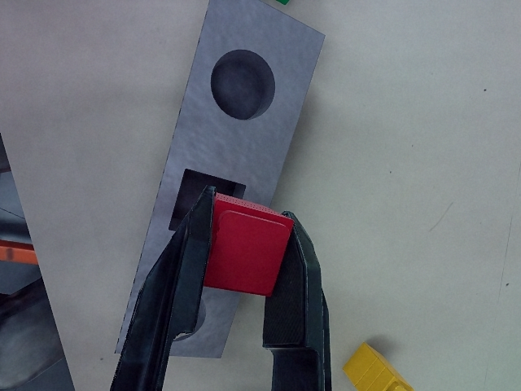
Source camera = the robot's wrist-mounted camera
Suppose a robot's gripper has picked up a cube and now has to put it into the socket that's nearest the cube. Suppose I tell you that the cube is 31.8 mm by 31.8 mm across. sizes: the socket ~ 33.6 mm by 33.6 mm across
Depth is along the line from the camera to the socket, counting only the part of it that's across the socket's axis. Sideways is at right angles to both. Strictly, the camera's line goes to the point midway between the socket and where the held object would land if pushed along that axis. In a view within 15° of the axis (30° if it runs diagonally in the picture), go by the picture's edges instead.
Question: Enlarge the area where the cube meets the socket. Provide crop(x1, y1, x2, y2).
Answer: crop(110, 160, 290, 340)
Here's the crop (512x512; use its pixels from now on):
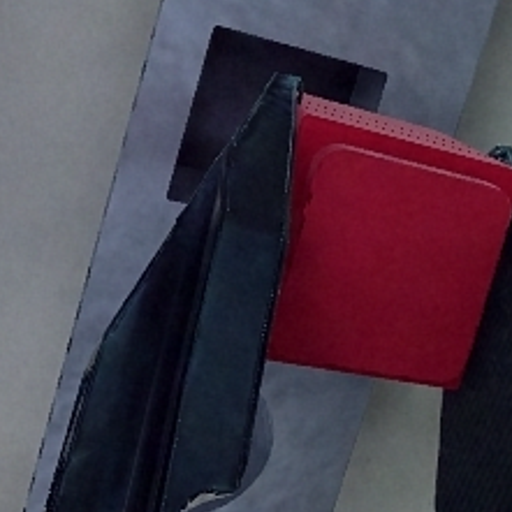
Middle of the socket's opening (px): [279, 134]
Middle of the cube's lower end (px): [332, 193]
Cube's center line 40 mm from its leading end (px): [390, 264]
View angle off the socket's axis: 16 deg
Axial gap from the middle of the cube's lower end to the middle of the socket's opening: 12 mm
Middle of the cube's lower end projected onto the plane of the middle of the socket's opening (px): [322, 173]
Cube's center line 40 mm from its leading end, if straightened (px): [384, 293]
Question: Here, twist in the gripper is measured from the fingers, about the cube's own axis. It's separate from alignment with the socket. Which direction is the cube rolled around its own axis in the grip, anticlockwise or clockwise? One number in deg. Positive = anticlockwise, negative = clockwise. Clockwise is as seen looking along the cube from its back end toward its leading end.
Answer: 2
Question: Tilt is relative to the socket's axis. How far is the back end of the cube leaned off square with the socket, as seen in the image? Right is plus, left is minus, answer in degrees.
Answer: 3°
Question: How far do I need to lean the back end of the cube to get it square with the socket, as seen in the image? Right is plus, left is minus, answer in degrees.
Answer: -3°
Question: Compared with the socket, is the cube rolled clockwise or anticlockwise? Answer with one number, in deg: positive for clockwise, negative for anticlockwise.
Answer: 1
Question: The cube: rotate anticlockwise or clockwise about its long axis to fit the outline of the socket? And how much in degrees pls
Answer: Anticlockwise, 1 deg
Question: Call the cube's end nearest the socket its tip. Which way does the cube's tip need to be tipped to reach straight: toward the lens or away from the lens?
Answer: Toward the lens, by 5°.
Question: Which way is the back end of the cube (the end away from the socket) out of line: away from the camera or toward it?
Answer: Toward it
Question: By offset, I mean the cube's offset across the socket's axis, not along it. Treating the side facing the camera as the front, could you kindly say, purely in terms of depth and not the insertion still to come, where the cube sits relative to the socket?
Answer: Behind it
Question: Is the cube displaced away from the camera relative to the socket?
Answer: Yes
